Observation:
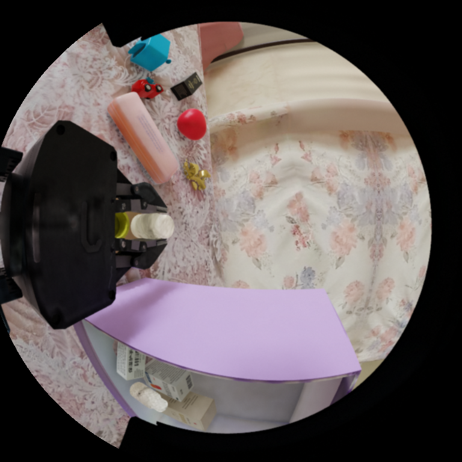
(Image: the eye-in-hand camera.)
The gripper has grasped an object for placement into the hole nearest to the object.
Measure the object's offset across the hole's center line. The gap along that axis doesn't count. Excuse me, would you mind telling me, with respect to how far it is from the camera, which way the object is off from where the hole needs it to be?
Too far from the camera
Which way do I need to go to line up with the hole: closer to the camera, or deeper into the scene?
Closer to the camera.
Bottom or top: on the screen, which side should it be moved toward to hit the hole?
top
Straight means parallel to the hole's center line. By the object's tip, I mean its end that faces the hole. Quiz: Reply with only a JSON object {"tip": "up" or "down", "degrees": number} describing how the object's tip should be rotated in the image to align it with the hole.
{"tip": "down", "degrees": 4}
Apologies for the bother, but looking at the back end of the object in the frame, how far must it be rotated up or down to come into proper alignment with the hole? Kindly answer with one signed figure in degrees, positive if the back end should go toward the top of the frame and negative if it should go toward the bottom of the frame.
+4°
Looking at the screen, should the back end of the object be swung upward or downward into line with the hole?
upward
